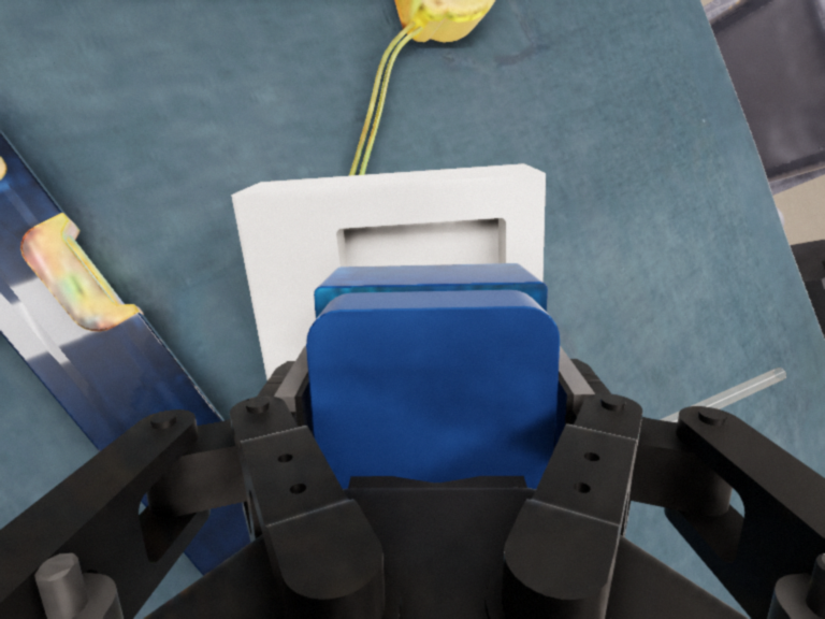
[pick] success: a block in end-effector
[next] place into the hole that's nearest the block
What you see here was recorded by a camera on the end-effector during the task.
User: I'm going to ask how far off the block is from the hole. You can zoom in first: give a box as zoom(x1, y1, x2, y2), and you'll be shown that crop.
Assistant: zoom(240, 150, 620, 530)
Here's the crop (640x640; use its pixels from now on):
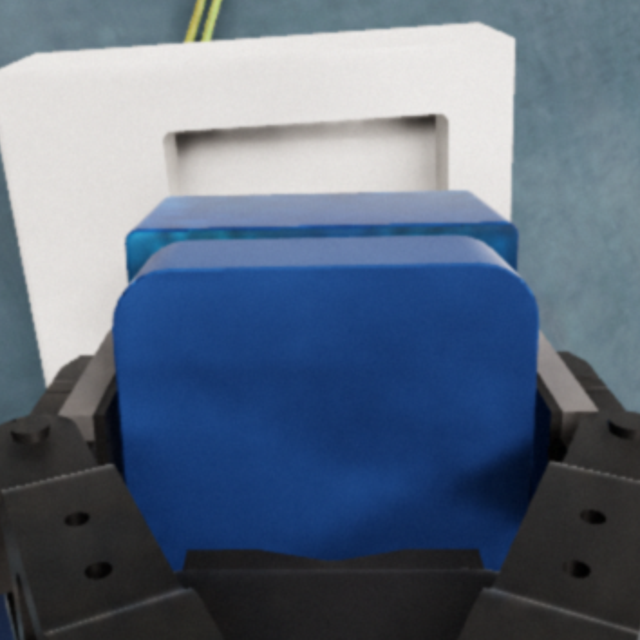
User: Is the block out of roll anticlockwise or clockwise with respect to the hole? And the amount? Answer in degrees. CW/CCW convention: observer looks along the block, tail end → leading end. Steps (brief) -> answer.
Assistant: Across its leading end, its midline runs from (168,347) to (472,341)
Matched to the hole, that would run from (168,353) to (472,335)
So it's rolled about 2° clockwise
So: Clockwise, 2°
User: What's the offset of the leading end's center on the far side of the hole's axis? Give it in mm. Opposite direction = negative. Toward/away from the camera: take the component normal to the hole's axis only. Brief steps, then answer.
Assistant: Leading end at (319,344), hole at (312,257)
Gap along the axis ≈ 28.1 mm
Pushed straight in, it lands at (316,291)
Its miss has a component of 34.3 px further from the camera
Scale that way ≈ 3.97 px/mm
Offset = 34.3 / 3.97 = 8.6 mm
So: 8.6
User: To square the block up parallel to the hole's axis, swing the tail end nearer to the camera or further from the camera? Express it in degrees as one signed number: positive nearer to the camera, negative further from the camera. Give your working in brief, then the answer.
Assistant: If it were straight, the block would be seen about 26° from end-on
It's seen about 19° from end-on
Its tail end leans 26 - 19 = 7° nearer to the camera, so its leading end points further from the camera
So: -7
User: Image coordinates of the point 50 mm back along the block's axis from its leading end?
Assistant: (325,453)
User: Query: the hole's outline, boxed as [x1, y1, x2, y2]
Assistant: [161, 113, 448, 385]
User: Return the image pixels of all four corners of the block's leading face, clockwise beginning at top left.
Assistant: (159,196), (476,189), (468,481), (176,485)
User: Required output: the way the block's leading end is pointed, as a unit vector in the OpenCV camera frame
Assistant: [0.02, -0.23, 0.97]
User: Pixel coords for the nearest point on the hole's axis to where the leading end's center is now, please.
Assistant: (315,306)
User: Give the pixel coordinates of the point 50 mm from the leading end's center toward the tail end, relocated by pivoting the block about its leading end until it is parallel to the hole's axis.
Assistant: (329,491)
